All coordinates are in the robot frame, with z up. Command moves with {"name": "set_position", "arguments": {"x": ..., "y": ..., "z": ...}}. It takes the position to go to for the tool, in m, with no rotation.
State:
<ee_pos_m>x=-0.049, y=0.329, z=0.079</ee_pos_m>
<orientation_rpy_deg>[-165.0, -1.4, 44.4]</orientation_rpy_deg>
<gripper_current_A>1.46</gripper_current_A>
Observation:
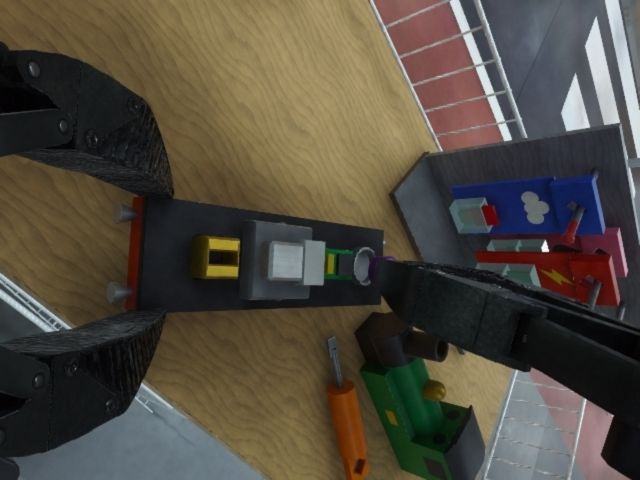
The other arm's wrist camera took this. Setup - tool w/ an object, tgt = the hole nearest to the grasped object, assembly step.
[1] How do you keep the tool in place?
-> {"name": "set_position", "arguments": {"x": -0.049, "y": 0.329, "z": 0.079}}

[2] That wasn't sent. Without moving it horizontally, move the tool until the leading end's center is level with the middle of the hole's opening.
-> {"name": "set_position", "arguments": {"x": -0.049, "y": 0.329, "z": 0.072}}
